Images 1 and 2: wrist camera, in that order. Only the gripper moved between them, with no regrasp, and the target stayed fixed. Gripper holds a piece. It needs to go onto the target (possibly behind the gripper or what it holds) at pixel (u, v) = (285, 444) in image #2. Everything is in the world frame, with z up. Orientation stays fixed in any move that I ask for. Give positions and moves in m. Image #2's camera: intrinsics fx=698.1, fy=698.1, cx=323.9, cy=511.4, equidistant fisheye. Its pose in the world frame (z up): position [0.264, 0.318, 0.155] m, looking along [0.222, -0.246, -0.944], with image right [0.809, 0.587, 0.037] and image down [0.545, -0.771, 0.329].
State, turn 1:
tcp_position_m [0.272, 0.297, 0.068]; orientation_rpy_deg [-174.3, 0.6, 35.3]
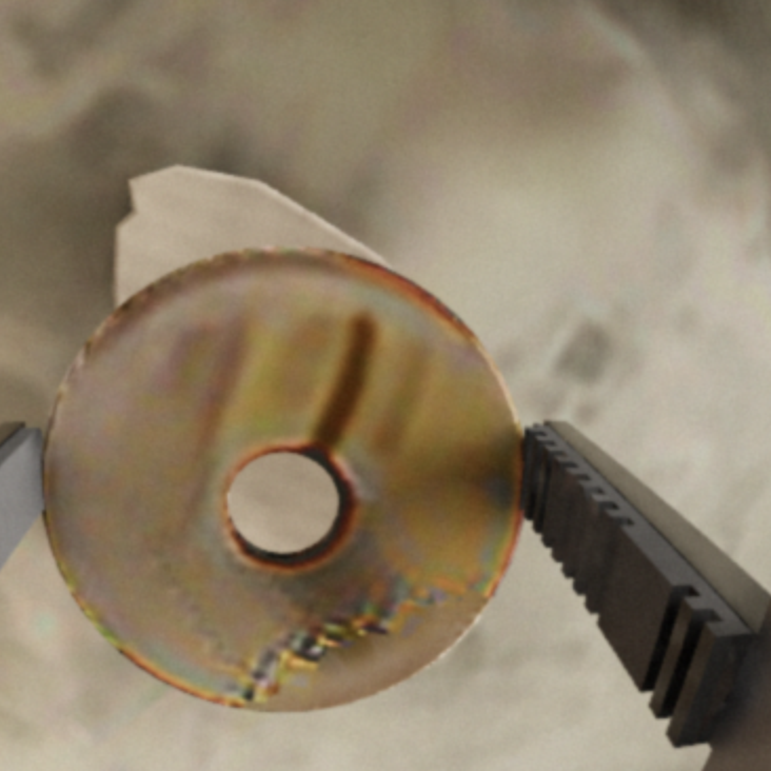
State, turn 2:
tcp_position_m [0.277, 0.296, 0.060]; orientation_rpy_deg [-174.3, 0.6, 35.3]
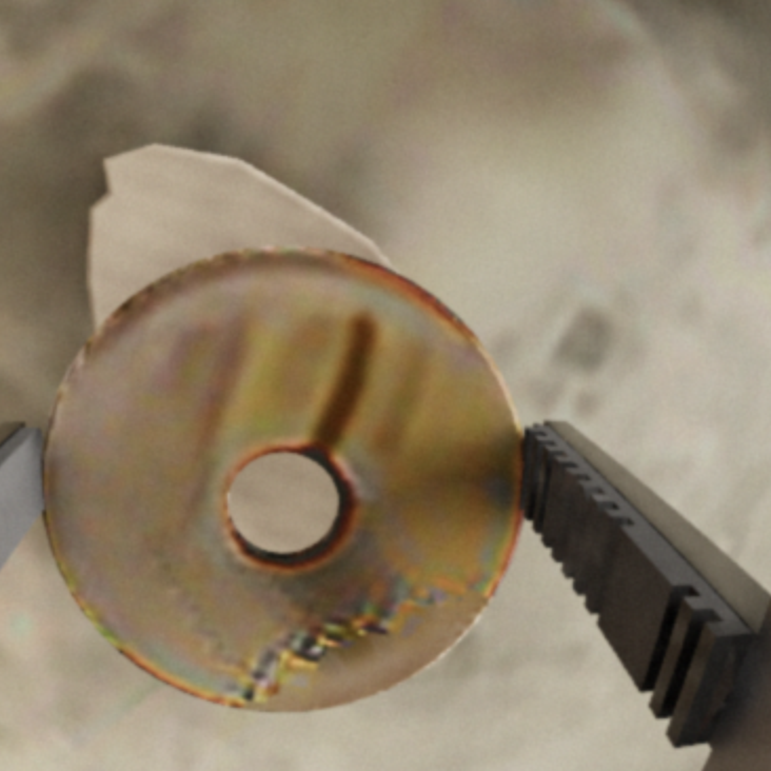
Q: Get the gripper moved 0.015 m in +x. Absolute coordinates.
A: [0.292, 0.296, 0.060]
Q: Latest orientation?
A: [-174.3, 0.6, 35.3]
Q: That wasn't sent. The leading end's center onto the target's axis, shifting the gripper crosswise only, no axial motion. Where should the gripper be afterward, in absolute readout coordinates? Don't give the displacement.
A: [0.279, 0.292, 0.060]
